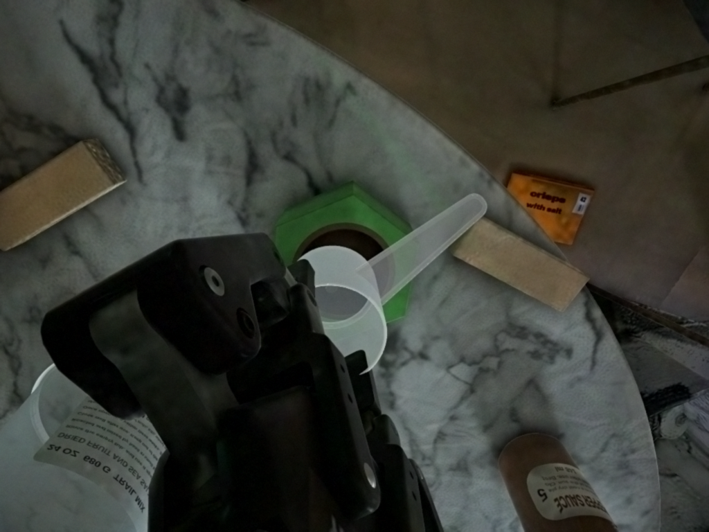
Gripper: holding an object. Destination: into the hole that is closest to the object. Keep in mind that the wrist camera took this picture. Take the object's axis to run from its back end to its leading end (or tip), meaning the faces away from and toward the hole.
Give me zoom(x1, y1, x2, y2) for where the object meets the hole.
zoom(260, 200, 440, 380)
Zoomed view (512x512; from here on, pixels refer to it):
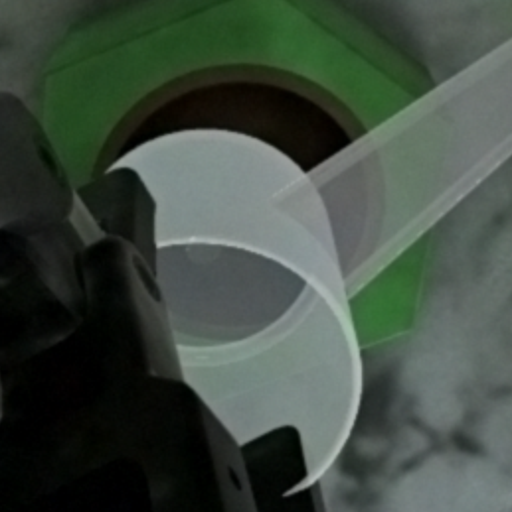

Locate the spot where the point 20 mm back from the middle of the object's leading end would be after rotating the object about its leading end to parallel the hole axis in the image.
(199, 299)

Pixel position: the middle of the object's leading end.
(203, 246)

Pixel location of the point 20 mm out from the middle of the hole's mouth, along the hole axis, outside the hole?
(235, 257)

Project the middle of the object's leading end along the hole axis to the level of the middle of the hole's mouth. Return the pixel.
(204, 238)

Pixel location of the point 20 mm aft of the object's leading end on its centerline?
(200, 298)

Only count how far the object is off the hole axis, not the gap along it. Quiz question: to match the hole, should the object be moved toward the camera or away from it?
Toward it

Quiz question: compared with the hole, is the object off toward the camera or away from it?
Away from it

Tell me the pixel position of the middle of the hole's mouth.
(236, 208)

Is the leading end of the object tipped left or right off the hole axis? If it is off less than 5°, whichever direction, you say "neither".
neither
